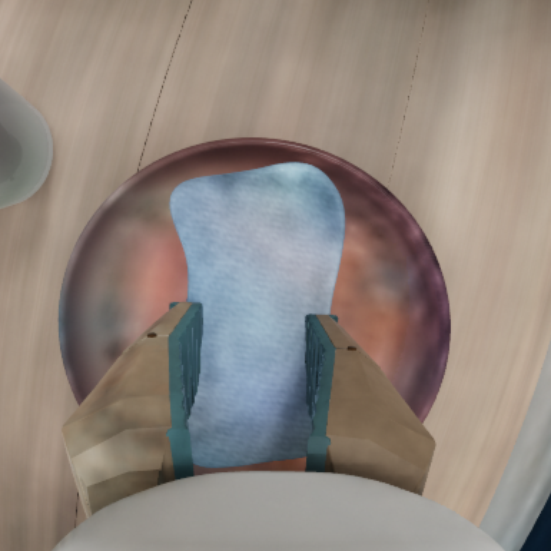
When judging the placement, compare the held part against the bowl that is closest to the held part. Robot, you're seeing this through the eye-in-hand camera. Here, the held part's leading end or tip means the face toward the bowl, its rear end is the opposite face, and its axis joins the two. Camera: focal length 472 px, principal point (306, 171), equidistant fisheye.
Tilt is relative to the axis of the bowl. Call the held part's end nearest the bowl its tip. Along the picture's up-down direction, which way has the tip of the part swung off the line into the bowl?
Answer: Downward

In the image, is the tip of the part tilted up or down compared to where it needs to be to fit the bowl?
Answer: down

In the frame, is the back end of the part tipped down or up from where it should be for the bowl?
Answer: up

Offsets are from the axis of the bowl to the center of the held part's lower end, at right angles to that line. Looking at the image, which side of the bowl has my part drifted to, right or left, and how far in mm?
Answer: Right, 3 mm

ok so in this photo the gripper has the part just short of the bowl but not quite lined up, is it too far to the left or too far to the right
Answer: too far to the right

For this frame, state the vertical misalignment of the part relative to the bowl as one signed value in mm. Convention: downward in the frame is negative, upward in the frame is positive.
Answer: +23 mm

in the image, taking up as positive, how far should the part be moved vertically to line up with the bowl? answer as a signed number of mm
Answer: -23 mm

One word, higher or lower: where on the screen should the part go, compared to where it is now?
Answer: lower
